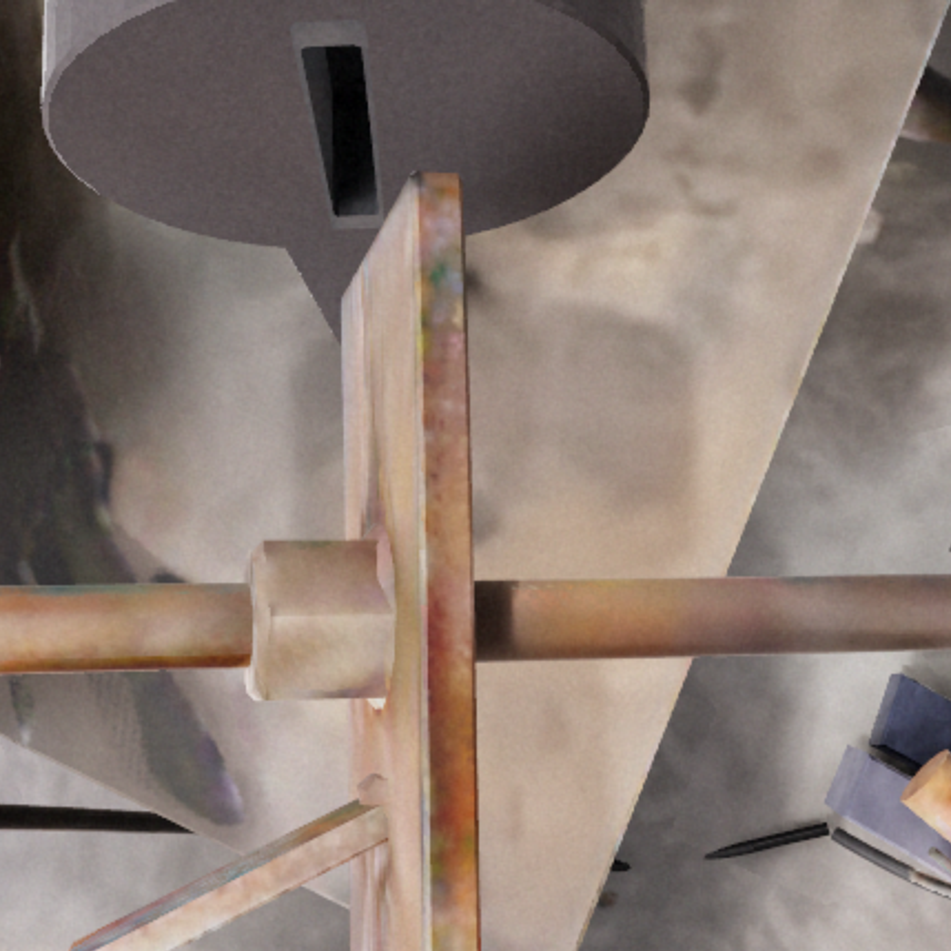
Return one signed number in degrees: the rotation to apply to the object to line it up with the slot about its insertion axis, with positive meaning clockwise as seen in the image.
-13

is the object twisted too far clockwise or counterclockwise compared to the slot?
clockwise

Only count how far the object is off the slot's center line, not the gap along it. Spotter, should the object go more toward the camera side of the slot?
No

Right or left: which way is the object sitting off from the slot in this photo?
right

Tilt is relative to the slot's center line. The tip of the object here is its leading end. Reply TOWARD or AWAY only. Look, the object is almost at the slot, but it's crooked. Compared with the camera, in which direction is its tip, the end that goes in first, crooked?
TOWARD
